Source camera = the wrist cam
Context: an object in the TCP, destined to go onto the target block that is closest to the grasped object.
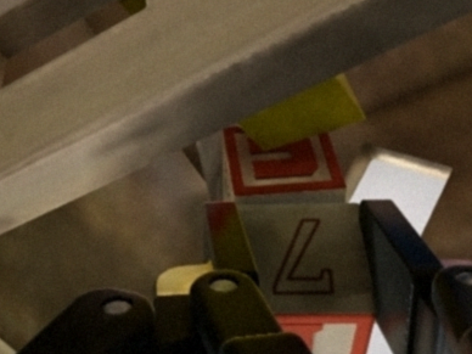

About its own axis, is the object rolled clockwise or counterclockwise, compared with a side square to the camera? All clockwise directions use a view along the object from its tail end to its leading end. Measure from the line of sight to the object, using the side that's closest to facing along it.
clockwise

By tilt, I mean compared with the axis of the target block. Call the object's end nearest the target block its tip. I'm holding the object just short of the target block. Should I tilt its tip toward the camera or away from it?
Away from the camera.

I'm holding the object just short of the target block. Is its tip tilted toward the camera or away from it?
Toward the camera.

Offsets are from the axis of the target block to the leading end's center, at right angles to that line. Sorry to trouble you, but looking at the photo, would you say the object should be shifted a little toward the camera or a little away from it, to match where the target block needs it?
away

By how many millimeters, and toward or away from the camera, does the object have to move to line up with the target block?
9.8 mm away from the camera.

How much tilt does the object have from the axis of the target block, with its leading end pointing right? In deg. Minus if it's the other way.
8

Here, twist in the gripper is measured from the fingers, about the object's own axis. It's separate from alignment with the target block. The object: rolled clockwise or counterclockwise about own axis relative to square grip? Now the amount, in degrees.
5° counterclockwise

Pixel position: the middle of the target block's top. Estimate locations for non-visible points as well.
(288, 232)

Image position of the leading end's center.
(294, 237)

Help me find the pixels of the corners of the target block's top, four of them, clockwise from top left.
(233, 195), (348, 186), (338, 266), (233, 274)

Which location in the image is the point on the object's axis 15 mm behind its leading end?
(297, 289)

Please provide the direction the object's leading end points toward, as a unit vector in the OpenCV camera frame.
[0.04, -0.76, 0.65]

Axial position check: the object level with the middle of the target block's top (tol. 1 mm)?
no

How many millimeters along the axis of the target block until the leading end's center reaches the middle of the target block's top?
11.4 mm

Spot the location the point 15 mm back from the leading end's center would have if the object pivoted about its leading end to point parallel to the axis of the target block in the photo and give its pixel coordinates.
(305, 282)

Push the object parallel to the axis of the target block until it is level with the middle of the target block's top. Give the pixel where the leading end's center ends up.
(286, 206)
